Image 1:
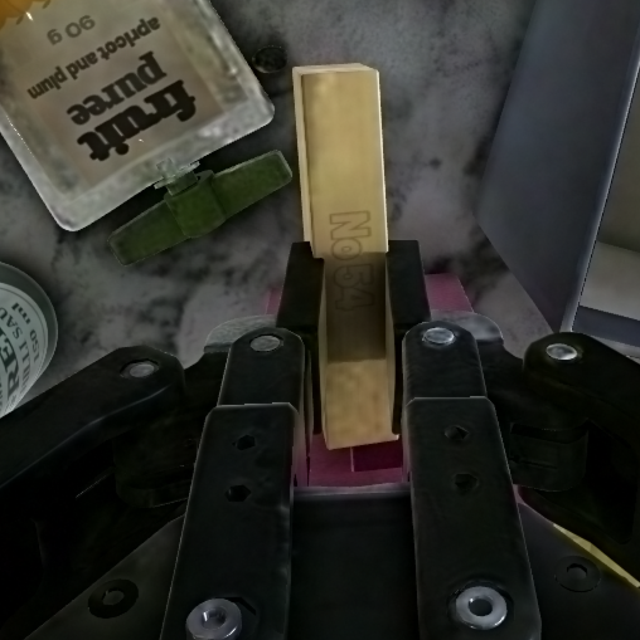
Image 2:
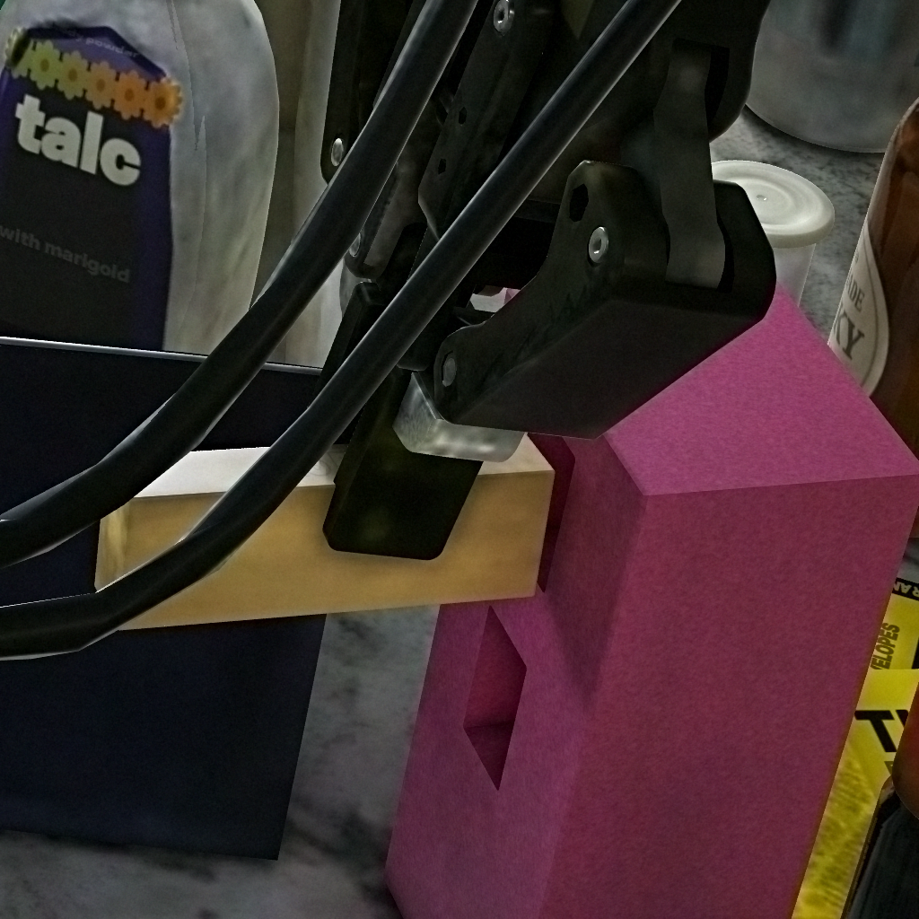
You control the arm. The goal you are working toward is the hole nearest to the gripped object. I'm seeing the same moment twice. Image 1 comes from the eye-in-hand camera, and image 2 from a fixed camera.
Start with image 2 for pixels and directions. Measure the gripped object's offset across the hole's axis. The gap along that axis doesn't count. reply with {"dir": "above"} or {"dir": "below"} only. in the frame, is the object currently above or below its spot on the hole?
{"dir": "below"}
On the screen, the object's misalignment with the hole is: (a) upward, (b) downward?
(b) downward
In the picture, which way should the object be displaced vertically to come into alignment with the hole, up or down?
Up
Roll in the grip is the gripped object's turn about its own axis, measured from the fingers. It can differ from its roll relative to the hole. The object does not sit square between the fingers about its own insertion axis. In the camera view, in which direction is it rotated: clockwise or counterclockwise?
Counterclockwise
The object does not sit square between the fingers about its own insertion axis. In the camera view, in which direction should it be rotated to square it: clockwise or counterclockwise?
Clockwise
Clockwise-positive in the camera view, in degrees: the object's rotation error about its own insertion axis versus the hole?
-6.4°
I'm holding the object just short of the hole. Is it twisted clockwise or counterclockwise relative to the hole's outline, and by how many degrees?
Counterclockwise, 6.4 degrees.
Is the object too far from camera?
No
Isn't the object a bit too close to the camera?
Yes
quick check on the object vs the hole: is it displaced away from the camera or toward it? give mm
toward the camera, 7.9 mm
